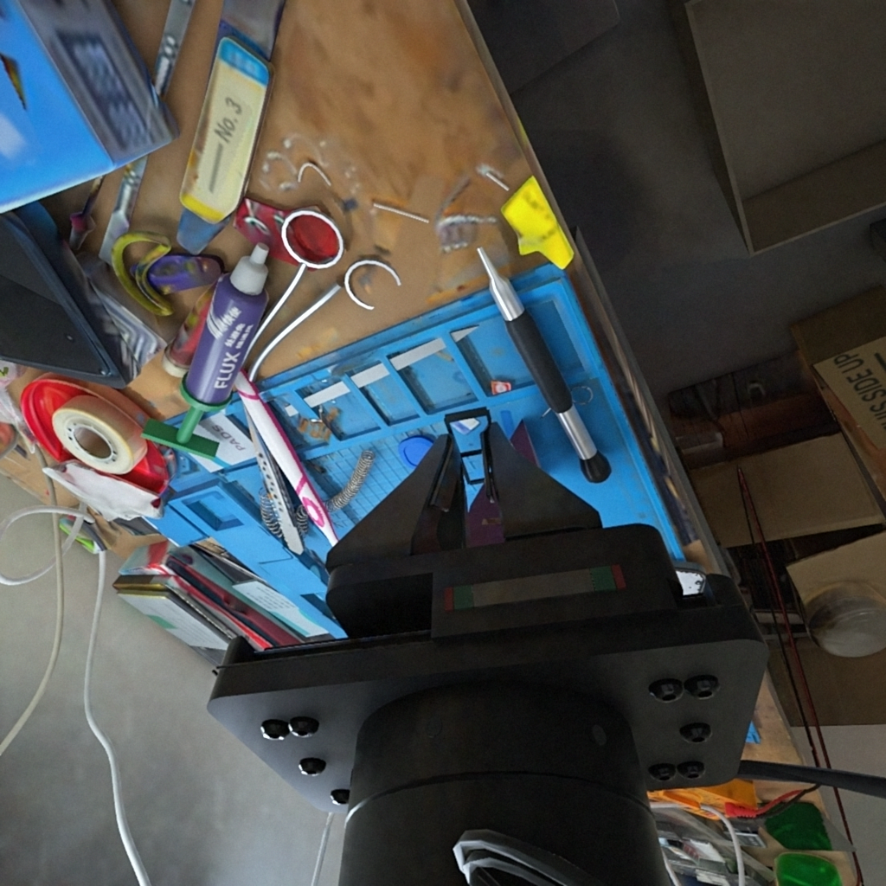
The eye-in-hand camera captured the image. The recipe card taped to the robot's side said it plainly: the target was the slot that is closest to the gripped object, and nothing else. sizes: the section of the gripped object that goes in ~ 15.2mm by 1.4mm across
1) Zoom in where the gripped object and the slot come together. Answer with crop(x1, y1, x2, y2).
crop(370, 400, 580, 610)
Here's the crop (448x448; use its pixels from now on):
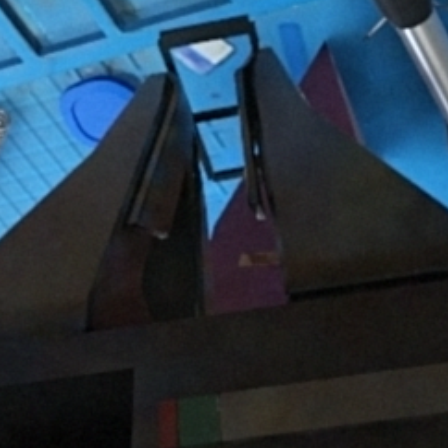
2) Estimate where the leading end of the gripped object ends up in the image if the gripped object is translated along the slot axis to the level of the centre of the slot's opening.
(294, 272)
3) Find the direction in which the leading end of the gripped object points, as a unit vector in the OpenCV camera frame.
[0.25, 0.76, 0.59]
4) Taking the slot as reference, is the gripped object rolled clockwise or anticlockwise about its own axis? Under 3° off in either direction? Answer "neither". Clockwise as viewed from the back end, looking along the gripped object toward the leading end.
anticlockwise
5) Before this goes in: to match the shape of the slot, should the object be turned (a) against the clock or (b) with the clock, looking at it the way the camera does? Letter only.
b
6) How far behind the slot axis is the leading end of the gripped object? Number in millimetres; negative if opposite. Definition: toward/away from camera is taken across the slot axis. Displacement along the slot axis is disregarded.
-4.6
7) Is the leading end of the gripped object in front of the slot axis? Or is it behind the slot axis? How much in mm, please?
4.6 mm in front
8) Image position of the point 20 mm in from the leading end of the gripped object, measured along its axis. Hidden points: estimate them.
(222, 86)
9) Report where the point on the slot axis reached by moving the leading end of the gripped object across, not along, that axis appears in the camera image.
(239, 159)
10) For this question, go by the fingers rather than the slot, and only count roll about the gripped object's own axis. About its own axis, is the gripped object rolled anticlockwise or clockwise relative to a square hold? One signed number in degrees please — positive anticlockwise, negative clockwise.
-1
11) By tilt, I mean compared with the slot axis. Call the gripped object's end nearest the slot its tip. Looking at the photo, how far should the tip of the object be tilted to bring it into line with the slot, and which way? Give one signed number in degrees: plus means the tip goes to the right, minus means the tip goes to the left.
7°
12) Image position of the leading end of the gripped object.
(247, 174)
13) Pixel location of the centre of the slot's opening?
(286, 257)
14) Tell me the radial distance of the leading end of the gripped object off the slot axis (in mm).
4.6
